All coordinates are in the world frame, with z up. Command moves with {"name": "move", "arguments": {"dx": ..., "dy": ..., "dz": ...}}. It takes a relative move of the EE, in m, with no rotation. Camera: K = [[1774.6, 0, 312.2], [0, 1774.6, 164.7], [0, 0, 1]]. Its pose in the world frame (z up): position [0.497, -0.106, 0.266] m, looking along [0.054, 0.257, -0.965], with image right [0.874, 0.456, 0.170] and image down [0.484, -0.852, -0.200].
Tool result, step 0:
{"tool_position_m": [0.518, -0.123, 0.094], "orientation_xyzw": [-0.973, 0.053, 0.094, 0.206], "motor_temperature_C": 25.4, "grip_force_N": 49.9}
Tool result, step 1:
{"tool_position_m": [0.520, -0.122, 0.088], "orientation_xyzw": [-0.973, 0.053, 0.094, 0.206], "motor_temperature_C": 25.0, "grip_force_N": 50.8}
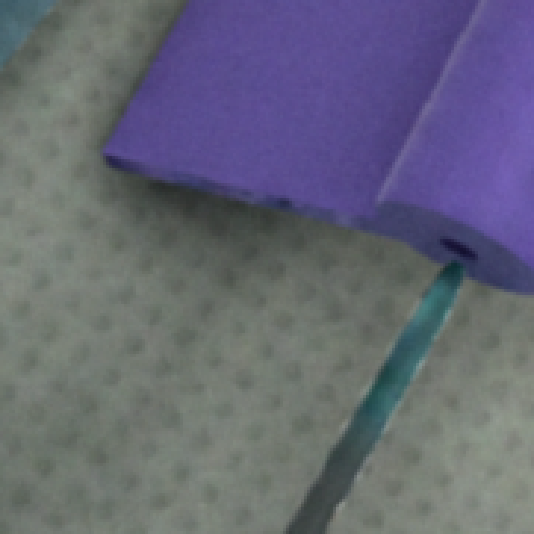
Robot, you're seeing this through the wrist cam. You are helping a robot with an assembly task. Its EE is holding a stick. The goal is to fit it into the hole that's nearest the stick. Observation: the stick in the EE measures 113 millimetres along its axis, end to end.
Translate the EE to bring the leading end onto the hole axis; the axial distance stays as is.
{"name": "move", "arguments": {"dx": -0.001, "dy": 0.000, "dz": 0.004}}
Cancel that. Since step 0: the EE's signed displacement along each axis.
[0.002, 0.001, -0.006]
